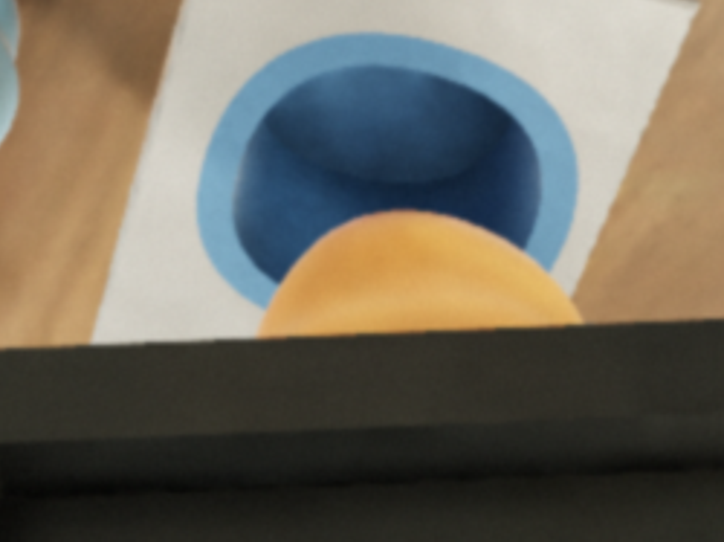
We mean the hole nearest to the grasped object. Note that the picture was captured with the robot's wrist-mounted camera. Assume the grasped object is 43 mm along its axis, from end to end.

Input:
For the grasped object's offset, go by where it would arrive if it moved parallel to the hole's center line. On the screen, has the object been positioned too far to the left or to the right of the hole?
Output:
It has been positioned too far to the right.

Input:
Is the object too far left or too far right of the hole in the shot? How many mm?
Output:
Right, 3.8 mm

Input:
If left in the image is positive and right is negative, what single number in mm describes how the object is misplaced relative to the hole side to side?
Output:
-3.8 mm

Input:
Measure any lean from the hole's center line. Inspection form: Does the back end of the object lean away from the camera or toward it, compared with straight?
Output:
The back end leans 13° toward the camera.

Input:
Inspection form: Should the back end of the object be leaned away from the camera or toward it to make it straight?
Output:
The back end should be leaned 13° away from the camera.

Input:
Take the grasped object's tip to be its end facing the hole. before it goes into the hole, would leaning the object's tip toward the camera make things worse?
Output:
no
